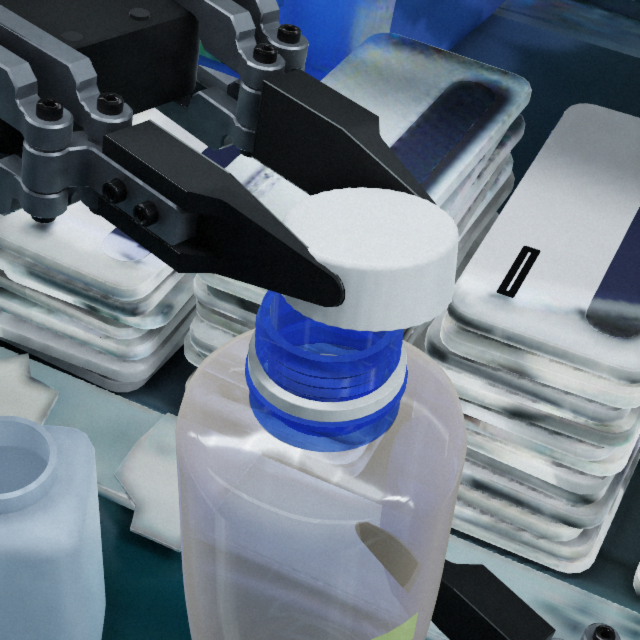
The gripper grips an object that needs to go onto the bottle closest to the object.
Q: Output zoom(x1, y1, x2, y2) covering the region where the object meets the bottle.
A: zoom(170, 120, 520, 470)
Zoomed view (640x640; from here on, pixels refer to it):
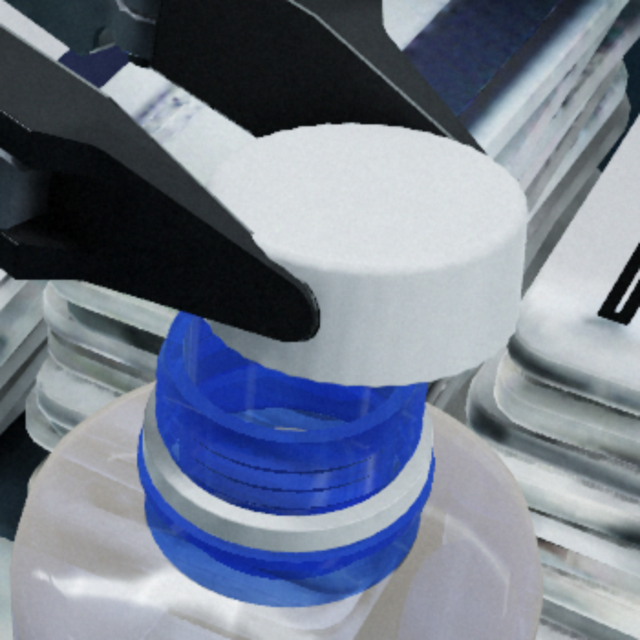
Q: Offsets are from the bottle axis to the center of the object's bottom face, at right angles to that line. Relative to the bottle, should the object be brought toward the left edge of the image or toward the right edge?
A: It should be brought toward the left edge.
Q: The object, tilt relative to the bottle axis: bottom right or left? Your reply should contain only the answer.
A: Right
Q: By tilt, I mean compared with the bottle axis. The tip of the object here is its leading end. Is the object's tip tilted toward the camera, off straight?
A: Yes.
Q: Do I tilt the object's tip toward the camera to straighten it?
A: No.
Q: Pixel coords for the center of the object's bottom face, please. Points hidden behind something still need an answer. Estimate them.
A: (359, 306)
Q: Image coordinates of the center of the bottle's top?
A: (294, 351)
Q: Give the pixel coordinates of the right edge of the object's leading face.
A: (518, 316)
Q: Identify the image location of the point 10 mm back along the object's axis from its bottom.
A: (363, 229)
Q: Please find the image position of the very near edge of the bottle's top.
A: (284, 441)
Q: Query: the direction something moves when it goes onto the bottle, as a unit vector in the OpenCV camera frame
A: [-0.06, 0.73, 0.68]
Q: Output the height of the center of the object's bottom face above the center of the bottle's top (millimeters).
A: 6 mm
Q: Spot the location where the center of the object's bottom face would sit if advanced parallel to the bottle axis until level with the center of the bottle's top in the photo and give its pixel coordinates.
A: (355, 343)
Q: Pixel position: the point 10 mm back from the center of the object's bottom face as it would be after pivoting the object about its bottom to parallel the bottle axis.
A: (365, 240)
